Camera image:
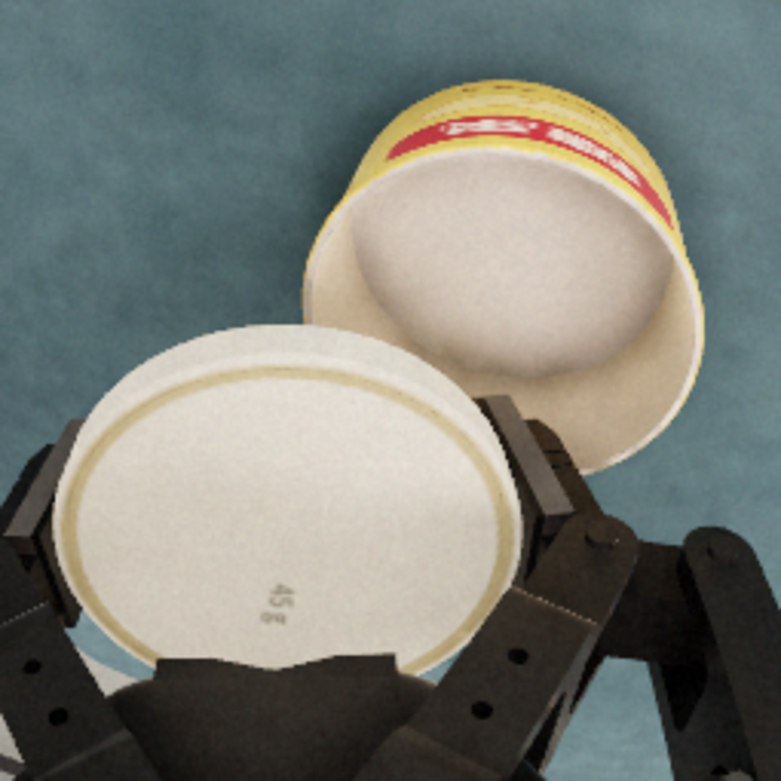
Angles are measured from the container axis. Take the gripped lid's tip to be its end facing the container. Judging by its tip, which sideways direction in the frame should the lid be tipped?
Right
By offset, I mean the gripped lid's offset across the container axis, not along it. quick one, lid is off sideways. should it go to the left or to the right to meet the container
to the right
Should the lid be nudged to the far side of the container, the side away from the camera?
No
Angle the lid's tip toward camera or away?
toward
